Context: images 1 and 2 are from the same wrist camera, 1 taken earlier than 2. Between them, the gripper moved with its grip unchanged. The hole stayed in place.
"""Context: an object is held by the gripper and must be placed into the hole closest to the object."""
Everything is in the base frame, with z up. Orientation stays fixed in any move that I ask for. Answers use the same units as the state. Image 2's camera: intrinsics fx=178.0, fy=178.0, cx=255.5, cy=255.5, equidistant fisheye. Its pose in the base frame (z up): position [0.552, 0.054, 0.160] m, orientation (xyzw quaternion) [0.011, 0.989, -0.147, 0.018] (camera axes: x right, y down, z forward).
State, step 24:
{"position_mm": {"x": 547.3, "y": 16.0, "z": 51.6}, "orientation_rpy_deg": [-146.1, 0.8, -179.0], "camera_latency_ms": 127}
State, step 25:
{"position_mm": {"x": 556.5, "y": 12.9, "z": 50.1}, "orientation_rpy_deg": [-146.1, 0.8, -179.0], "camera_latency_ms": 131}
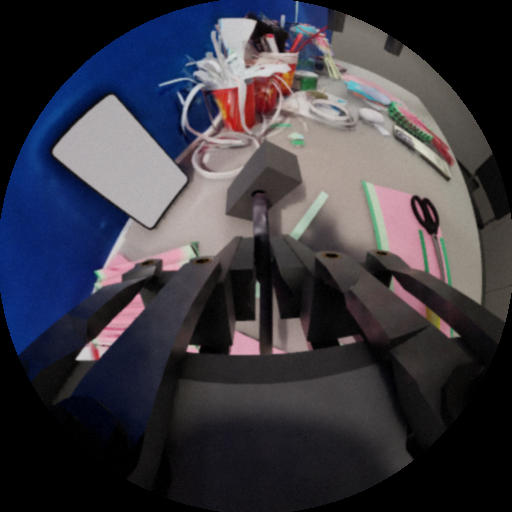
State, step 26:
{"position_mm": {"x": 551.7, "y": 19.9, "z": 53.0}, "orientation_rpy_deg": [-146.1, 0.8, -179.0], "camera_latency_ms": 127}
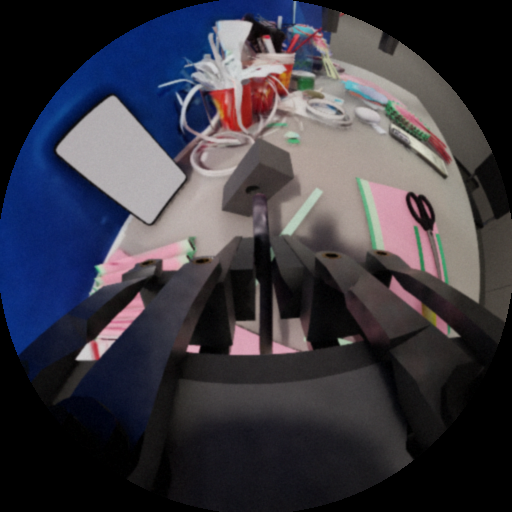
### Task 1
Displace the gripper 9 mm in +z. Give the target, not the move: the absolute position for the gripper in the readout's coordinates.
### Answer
{"x": 551.7, "y": 19.9, "z": 62.0}
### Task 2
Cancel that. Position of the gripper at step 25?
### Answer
{"x": 556.5, "y": 12.9, "z": 50.1}
